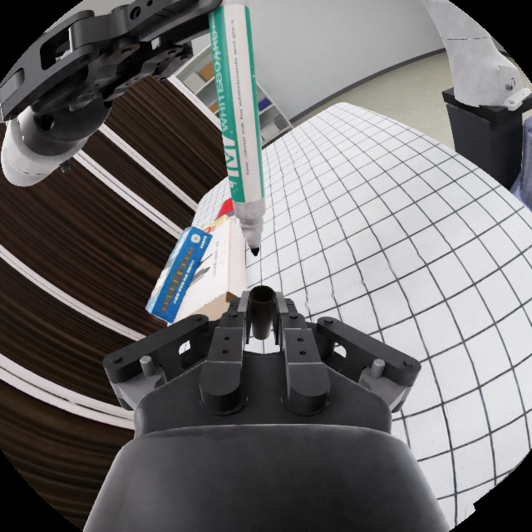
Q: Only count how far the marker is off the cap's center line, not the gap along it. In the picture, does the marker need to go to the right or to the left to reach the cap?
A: It needs to go to the right.
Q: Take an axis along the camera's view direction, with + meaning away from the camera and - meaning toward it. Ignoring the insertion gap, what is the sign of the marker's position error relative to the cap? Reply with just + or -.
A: +
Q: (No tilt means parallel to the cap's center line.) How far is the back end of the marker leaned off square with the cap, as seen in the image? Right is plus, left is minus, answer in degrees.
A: -6.0°
